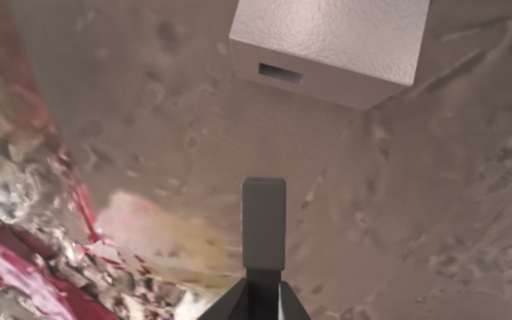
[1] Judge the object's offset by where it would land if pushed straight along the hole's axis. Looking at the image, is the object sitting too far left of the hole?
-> No
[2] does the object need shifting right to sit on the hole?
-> no
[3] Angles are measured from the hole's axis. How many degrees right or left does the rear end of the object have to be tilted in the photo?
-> 14° left.
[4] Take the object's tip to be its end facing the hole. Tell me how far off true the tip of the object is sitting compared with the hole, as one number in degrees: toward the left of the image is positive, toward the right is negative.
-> 14°
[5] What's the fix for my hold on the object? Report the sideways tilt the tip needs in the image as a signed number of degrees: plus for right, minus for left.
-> 14°
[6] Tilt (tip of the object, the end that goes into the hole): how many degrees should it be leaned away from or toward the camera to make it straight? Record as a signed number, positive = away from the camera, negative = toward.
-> 12°
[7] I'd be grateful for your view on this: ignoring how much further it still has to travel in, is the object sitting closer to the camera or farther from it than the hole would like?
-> farther
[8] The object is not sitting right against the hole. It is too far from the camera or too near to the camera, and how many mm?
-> Too far from the camera, by 1.4 mm.
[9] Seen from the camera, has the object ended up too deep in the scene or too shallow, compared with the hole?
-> Too deep
